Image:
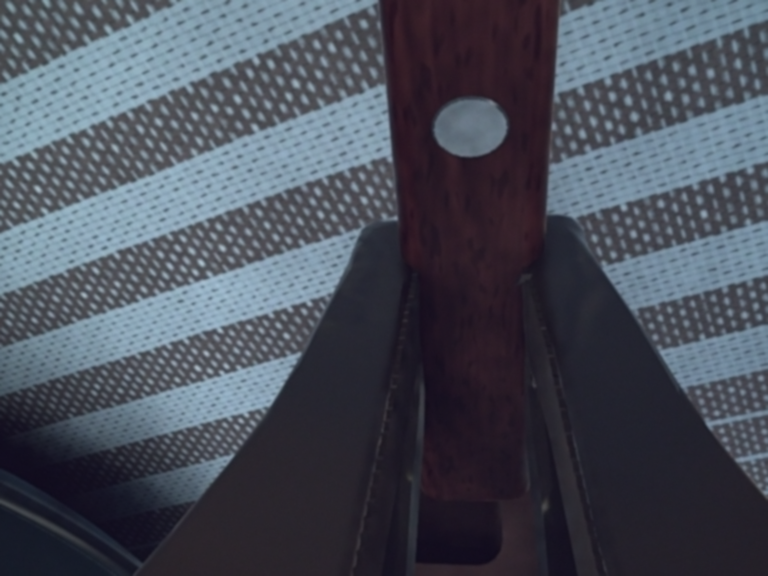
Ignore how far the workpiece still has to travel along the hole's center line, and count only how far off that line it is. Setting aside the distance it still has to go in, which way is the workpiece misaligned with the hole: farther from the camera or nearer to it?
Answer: Nearer

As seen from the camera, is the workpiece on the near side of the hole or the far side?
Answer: near

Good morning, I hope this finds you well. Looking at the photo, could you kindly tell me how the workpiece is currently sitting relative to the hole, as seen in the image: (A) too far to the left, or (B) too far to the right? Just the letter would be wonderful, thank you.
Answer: B

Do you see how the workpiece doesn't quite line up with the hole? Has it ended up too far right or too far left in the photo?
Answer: It's ended up too far right.

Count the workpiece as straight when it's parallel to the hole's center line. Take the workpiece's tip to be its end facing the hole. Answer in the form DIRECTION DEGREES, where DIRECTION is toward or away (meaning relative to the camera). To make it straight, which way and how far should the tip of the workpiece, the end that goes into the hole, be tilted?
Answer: toward 10

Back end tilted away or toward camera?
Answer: toward

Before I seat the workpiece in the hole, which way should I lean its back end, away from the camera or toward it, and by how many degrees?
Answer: Away from the camera, by 10 degrees.
